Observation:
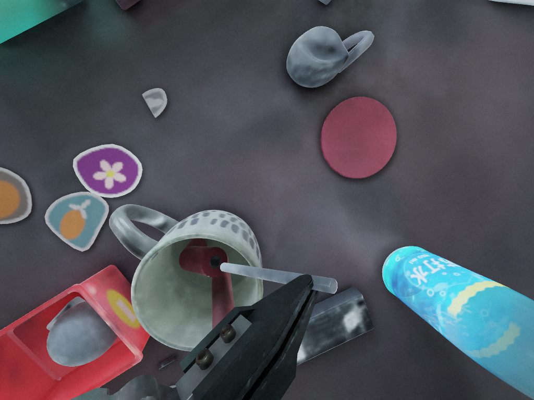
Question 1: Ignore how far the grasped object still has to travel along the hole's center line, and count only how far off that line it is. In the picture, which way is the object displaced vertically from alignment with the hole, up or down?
Down
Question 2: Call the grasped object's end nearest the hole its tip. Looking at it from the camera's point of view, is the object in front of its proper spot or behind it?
front
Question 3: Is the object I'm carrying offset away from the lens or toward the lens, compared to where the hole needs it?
It's offset toward the lens.
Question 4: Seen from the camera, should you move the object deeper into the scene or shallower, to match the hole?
Deeper
